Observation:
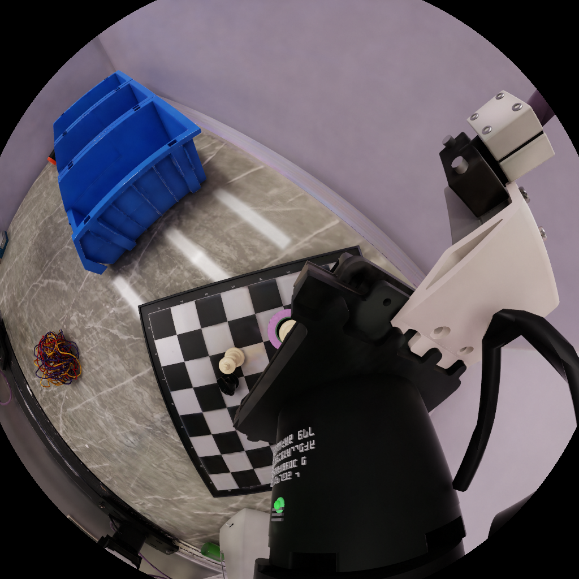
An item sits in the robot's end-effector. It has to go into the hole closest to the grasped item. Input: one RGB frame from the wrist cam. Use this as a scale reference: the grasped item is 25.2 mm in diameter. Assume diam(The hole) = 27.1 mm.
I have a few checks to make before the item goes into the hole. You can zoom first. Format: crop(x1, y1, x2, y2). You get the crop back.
crop(220, 290, 320, 390)
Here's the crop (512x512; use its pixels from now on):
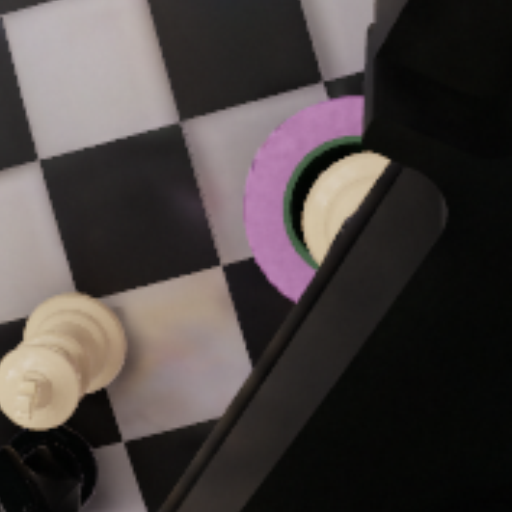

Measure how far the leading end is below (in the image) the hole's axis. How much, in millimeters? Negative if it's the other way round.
+0.2

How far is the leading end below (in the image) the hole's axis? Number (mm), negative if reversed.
+0.2

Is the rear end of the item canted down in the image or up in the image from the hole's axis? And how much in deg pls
Unclear from this view: probably between 26° up and 23° down. I'd look again from closer, or from another side.

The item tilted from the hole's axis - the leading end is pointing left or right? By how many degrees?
Can't tell exactly from this view: probably between 16° left and 33° right. A closer look or another angle would help.

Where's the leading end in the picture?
[369, 217]

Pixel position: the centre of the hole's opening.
[356, 209]

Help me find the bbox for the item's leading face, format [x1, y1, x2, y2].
[301, 150, 435, 281]

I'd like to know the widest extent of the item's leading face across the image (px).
135 px

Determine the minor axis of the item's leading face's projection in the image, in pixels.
128 px

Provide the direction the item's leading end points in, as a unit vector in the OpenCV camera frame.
[-0.17, -0.04, 0.98]

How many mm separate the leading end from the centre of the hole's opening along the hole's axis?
Can't tell exactly when looking along the axis: roughly 12 to 36 mm. A side view would settle it.

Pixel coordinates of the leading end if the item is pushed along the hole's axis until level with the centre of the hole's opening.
[358, 210]
